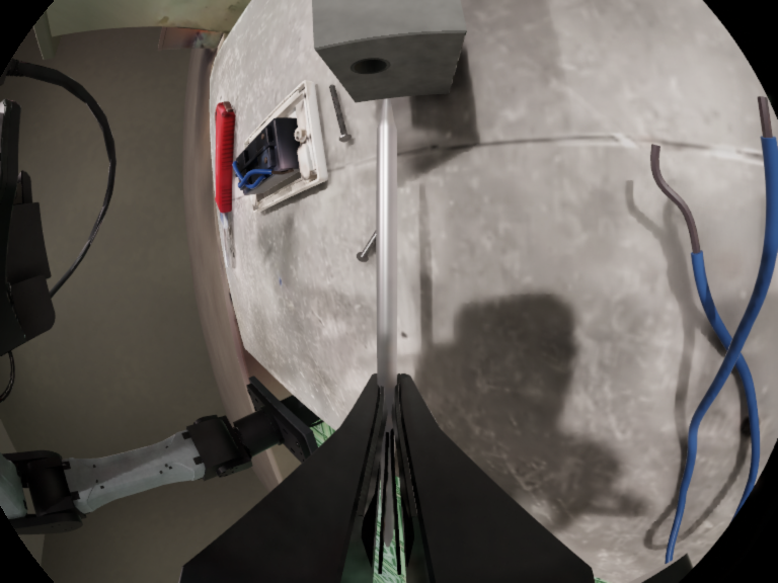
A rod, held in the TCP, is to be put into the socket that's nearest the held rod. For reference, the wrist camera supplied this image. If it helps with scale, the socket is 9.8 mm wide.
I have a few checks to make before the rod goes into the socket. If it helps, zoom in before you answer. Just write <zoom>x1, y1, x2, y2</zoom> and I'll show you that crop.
<zoom>270, 10, 450, 190</zoom>
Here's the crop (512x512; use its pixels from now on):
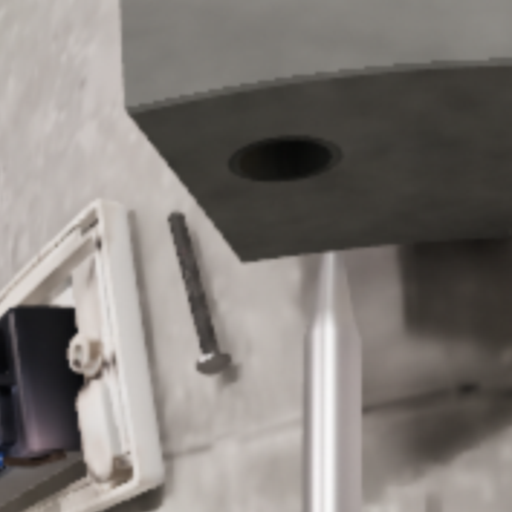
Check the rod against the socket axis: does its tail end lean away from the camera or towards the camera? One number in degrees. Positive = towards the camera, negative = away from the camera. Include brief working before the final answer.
If it were straight, the rod would be seen about 71° from end-on
It's seen about 61° from end-on
Its tail end leans 71 - 61 = 10° towards the camera, so its leading end points away from the camera
Answer: +10
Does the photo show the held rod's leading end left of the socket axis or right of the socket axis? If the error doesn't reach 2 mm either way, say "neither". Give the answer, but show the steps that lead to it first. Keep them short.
Leading end at [332, 257], socket at [285, 159]
Gap along the axis ≈ 12.2 mm
Pushed straight in, it lands at [321, 157]
Its miss has a component of 35.7 px right
Scale that way ≈ 9.58 px/mm
Offset = 35.7 / 9.58 = 3.7 mm
Answer: right
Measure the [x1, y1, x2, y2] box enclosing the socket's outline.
[238, 140, 332, 177]
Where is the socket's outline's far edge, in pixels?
[288, 177]
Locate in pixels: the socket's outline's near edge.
[282, 140]
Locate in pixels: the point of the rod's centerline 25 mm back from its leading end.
[332, 480]
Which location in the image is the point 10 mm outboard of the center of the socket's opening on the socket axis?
[293, 241]
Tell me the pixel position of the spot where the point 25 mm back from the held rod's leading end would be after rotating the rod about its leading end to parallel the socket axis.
[355, 485]
